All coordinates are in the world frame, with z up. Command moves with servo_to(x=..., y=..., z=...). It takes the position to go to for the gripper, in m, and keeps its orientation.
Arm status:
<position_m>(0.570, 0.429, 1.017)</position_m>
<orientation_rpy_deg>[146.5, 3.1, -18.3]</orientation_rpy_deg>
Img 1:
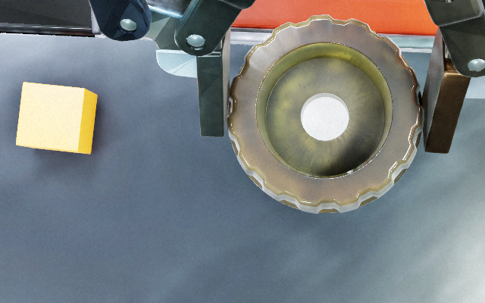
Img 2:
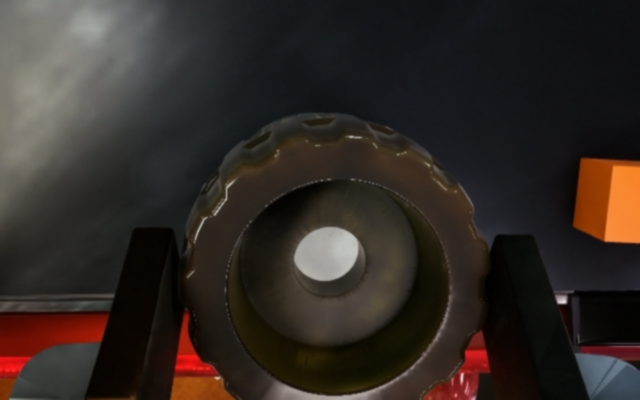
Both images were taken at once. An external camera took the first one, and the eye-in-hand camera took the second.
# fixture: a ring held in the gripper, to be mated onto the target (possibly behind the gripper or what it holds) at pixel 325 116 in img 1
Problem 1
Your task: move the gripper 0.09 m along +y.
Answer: servo_to(x=0.570, y=0.519, z=1.017)
